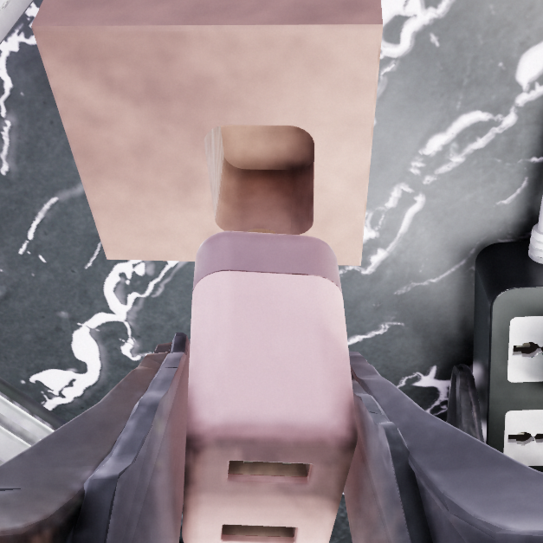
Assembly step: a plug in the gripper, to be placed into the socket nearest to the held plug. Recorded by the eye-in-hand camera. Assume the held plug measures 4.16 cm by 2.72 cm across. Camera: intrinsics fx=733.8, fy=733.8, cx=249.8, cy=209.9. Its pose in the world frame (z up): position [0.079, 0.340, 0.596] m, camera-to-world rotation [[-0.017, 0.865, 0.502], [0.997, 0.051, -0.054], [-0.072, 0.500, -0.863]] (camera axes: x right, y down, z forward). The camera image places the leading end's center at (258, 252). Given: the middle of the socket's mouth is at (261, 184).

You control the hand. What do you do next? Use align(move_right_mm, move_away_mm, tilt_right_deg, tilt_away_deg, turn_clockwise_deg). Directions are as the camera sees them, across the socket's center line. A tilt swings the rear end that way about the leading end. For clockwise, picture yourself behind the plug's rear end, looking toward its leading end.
align(-0.8, 14.3, -4, 11, -7)

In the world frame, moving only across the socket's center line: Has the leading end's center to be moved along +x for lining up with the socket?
Yes

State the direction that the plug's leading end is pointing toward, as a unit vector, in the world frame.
[-0.13, -0.08, -0.99]

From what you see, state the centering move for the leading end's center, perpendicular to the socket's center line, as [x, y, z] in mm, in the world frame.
[13.5, -1.5, -4.5]

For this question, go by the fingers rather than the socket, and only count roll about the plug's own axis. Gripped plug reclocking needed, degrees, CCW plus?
+7.5°

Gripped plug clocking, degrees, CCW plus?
-7.5°

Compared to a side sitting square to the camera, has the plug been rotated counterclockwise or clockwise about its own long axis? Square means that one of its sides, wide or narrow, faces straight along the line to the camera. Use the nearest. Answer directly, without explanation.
Clockwise

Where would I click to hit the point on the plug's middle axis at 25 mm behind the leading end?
(260, 335)

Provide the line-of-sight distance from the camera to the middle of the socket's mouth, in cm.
19.8 cm

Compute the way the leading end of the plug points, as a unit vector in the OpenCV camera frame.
[0.00, -0.61, 0.79]

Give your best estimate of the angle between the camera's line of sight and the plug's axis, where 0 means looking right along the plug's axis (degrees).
40.9

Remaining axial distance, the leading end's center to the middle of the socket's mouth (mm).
35 mm

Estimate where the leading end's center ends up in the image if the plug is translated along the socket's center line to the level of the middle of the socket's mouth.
(267, 146)

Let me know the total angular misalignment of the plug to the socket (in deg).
11.7
